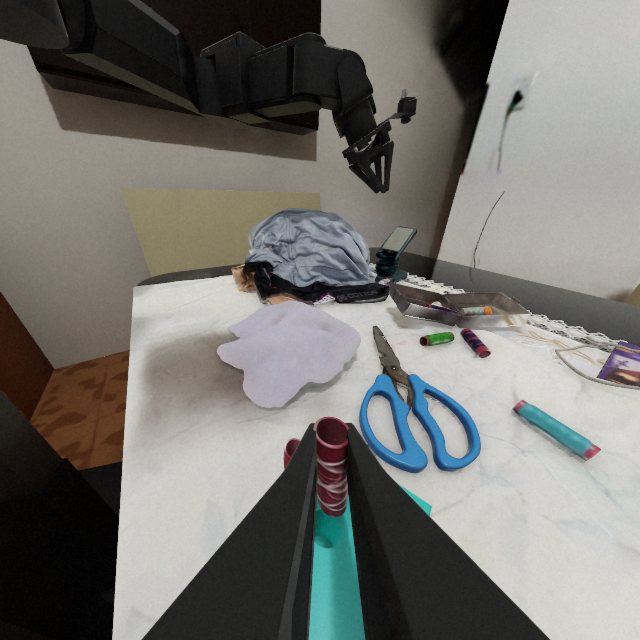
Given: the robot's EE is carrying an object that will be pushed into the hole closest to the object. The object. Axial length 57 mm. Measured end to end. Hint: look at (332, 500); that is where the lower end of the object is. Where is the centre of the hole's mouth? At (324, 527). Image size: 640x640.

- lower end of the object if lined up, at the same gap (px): (325, 518)
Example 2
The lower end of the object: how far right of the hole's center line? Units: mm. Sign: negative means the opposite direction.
3
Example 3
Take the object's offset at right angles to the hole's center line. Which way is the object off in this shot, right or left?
It's off to the right.
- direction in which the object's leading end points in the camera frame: [0.03, 0.88, 0.48]
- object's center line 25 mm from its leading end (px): (332, 474)
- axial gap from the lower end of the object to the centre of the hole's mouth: 11 mm
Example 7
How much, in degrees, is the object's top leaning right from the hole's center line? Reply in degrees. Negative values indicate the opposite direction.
-3
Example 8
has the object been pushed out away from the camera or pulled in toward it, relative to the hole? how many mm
pushed out away from the camera, 8 mm
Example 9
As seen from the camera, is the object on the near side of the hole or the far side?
far
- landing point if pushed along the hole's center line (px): (330, 510)
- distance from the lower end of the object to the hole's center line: 8 mm
